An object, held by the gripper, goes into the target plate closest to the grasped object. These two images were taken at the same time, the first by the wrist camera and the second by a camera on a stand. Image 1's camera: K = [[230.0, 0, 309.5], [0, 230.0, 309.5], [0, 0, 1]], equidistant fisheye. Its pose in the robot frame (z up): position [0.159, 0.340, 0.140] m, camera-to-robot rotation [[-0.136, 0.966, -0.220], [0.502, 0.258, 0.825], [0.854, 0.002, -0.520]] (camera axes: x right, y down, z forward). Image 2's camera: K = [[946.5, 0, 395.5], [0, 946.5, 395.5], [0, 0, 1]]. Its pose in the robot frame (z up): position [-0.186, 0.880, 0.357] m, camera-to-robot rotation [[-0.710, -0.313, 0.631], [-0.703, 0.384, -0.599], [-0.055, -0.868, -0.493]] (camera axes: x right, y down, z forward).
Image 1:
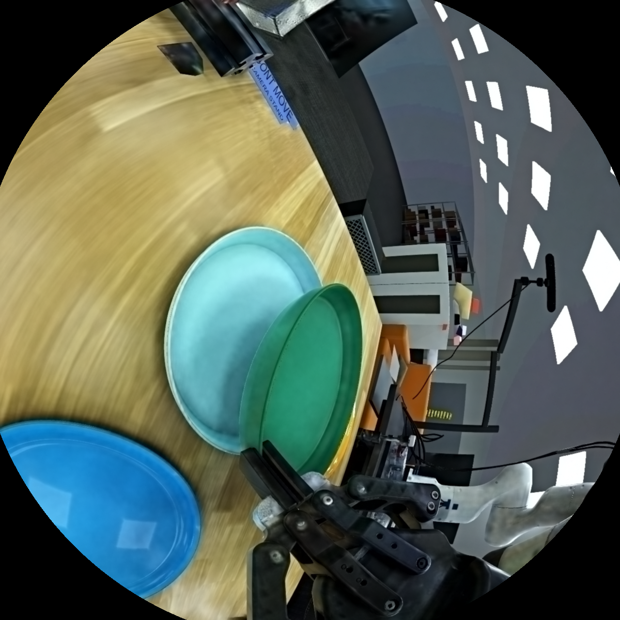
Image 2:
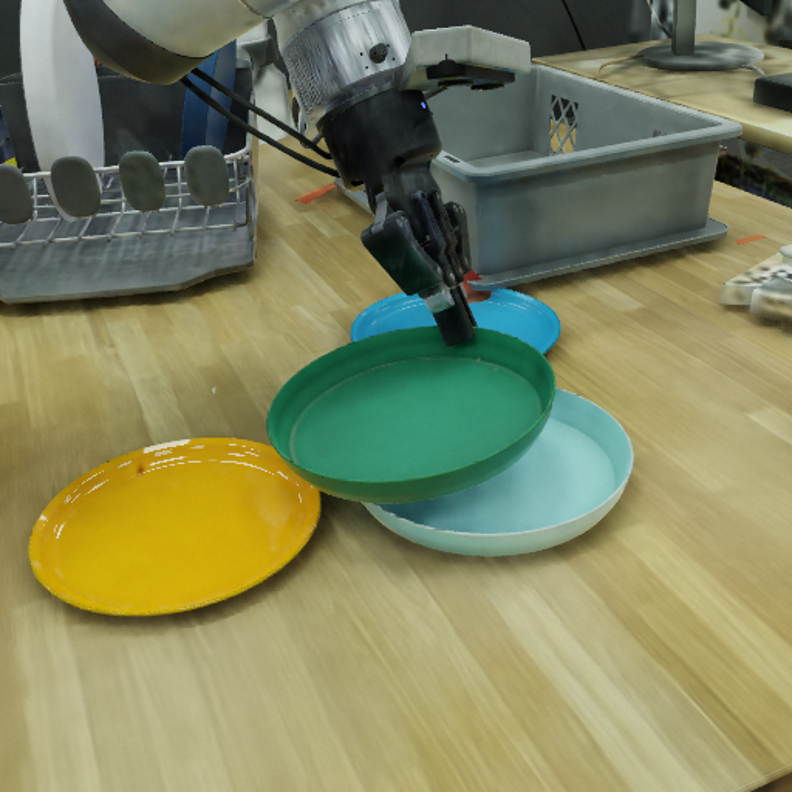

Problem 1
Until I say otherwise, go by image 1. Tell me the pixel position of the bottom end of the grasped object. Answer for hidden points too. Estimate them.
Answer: (306, 392)
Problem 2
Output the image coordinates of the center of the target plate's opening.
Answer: (277, 344)
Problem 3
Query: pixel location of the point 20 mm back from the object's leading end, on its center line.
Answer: (328, 397)
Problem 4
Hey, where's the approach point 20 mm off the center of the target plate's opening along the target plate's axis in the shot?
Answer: (298, 346)
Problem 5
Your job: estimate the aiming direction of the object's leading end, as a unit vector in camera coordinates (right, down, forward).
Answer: [-0.89, -0.09, 0.45]
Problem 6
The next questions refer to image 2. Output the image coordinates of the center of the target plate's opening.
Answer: (486, 446)
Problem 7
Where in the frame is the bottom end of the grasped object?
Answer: (414, 424)
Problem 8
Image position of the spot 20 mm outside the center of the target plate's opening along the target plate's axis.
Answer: (486, 420)
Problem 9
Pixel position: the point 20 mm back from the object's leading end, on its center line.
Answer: (409, 397)
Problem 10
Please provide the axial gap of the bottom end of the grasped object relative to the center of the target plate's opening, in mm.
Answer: 15.9 mm
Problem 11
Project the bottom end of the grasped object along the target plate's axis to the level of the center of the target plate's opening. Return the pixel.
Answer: (415, 444)
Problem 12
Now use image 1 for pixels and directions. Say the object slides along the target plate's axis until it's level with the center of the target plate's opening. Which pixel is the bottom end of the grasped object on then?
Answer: (291, 388)
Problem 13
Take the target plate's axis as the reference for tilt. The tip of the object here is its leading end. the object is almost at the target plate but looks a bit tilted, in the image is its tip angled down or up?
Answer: its tip is angled up.
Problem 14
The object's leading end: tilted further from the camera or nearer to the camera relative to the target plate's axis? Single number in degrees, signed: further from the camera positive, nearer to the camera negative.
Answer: -6
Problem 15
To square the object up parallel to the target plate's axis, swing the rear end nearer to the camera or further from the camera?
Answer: nearer
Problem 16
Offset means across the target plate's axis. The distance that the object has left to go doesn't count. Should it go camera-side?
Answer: Yes.
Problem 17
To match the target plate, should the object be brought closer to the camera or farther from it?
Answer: Closer
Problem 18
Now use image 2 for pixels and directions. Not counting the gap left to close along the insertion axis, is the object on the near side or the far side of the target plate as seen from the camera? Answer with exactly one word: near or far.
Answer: far
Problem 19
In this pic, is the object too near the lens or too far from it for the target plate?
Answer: Too far
